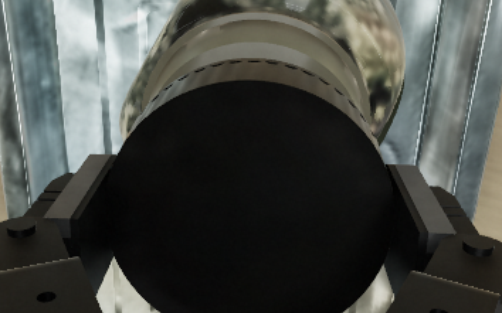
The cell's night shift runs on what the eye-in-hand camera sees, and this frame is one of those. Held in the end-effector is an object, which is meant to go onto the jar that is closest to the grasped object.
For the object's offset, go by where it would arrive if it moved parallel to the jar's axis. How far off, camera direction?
5.6 mm too far from the camera.
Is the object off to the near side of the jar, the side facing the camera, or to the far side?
far
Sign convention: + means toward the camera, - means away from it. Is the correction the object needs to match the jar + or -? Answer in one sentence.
The correction is +.
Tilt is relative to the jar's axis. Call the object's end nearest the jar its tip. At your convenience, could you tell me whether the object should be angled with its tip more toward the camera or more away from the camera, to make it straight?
Toward
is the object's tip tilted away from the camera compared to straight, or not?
yes
